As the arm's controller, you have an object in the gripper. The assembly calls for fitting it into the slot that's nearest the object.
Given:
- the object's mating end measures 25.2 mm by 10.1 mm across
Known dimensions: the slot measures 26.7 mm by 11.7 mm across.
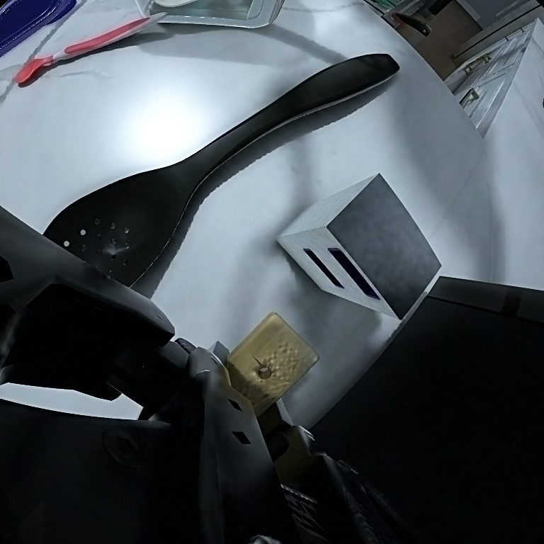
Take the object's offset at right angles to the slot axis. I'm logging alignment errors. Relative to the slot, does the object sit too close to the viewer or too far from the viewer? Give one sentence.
It sits too close to the viewer.
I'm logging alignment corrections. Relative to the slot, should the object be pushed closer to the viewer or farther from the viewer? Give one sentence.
It should be pushed farther from the viewer.
